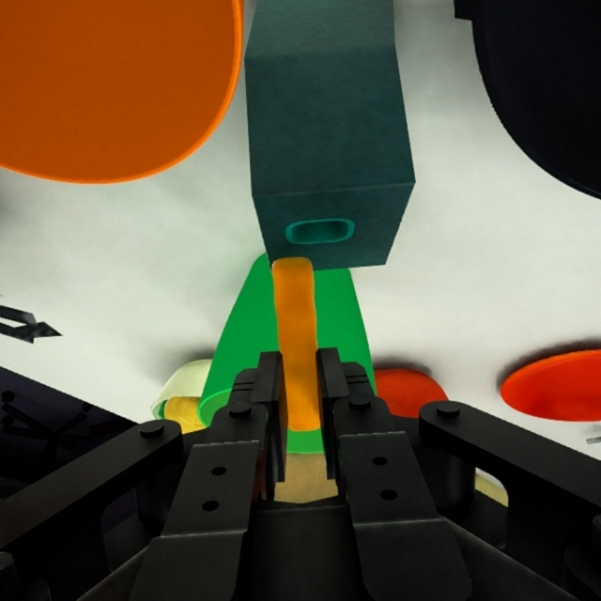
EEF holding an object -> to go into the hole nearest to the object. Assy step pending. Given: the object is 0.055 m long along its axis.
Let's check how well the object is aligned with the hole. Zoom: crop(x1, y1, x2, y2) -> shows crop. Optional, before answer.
crop(160, 150, 410, 400)
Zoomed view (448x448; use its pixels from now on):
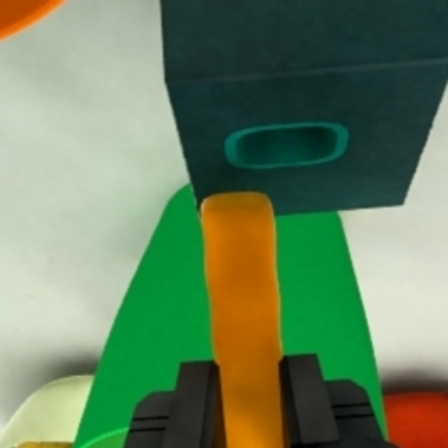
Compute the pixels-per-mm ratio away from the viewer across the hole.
2.6
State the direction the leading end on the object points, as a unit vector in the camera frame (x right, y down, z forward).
[-0.07, -0.91, -0.40]
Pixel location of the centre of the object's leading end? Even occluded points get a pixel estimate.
x=235, y=199
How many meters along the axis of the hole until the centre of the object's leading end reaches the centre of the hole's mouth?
0.006 m
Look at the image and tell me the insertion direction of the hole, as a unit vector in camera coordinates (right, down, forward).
[-0.07, -0.96, 0.28]
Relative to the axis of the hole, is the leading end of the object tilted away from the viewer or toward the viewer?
Toward
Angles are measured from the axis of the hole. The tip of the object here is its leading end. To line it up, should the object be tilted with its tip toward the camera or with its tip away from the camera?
Tilt it 40° with its tip away from the camera.
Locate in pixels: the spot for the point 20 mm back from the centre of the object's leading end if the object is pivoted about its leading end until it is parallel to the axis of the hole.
x=244, y=326
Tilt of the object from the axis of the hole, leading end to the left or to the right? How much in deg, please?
1 deg right
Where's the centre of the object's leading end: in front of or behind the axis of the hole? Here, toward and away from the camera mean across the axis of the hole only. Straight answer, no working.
Behind
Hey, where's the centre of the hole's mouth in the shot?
x=286, y=146
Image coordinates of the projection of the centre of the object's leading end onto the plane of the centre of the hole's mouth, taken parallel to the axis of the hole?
x=232, y=161
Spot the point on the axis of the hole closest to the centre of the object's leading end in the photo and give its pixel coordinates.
x=289, y=185
